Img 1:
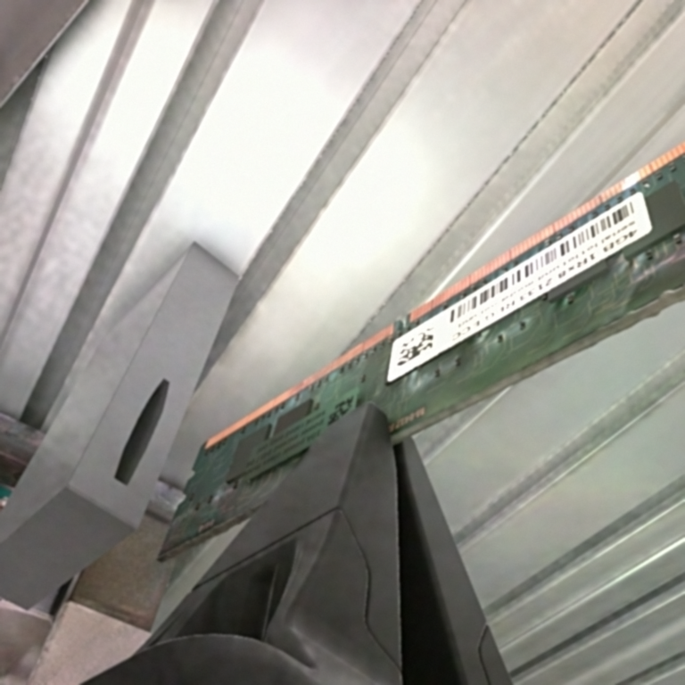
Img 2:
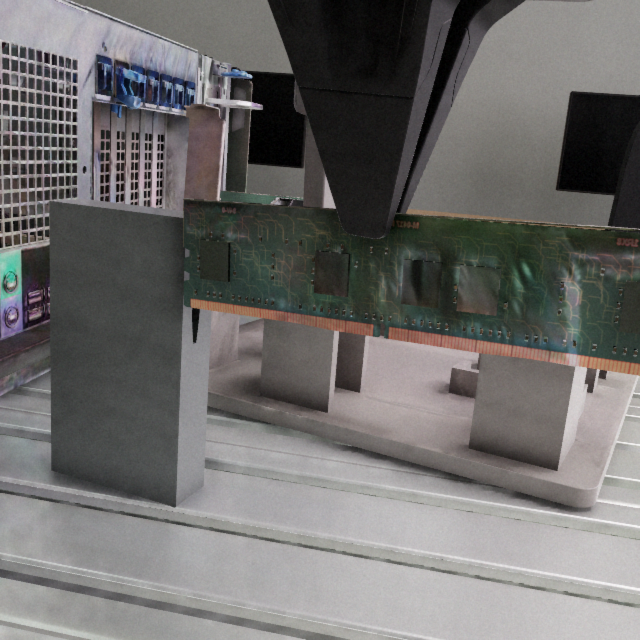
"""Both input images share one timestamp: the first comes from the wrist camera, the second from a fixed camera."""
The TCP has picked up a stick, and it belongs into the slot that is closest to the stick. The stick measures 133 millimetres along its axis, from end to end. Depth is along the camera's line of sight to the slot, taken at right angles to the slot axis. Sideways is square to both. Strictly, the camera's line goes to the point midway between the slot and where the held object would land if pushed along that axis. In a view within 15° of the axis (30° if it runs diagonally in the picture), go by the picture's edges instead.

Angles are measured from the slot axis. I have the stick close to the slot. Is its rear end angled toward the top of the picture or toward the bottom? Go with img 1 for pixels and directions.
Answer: Bottom

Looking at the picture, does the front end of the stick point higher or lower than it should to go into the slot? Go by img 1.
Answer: higher

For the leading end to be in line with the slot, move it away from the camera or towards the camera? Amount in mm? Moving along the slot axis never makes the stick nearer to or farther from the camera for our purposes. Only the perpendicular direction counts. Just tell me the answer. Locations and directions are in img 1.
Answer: Away, 8 mm

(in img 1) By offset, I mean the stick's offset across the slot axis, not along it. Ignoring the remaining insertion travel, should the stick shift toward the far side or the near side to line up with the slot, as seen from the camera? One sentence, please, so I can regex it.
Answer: It should shift toward the far side.
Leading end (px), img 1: (182,499)
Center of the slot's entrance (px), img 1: (145,427)
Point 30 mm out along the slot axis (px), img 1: (223,359)
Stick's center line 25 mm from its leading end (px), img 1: (258,456)
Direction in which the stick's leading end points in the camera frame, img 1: [-0.71, 0.45, 0.54]
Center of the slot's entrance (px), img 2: (196,293)
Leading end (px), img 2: (184,253)
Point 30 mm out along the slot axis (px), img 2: (285,308)
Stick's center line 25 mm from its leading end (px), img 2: (260,261)
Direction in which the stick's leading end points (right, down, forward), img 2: [-0.90, -0.13, 0.42]
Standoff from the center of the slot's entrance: 4 mm
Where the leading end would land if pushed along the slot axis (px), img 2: (174,251)
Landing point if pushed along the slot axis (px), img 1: (173,506)
